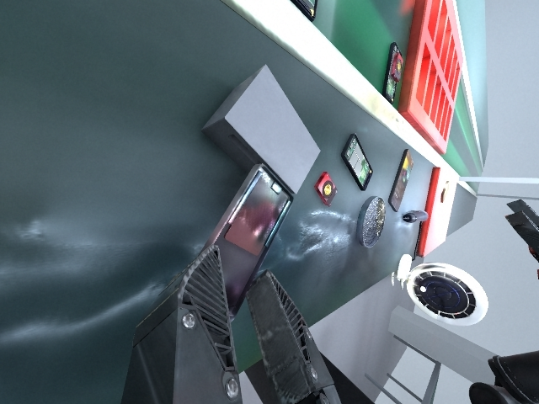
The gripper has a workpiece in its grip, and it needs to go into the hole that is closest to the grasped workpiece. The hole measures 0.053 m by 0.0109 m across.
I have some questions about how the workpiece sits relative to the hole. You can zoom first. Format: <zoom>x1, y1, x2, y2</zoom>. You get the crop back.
<zoom>170, 120, 380, 330</zoom>
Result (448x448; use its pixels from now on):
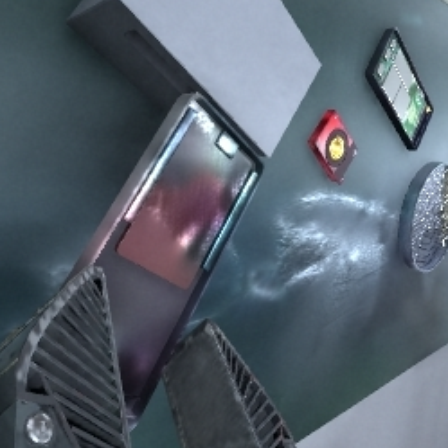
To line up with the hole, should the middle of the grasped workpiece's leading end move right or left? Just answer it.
Left
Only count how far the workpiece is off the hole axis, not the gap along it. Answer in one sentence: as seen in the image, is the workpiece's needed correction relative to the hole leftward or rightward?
Its needed correction is leftward.
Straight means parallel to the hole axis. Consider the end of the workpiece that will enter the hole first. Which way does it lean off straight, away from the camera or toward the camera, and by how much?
Away from the camera, 1.7°
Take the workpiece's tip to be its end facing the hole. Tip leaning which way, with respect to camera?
Away from the camera.
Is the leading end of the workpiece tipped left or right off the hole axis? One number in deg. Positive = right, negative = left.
-1.4
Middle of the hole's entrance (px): (177, 81)
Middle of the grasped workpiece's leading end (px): (229, 130)
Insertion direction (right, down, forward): [0.50, -0.83, 0.25]
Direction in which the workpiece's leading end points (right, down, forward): [0.47, -0.84, 0.27]
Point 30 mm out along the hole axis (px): (136, 142)
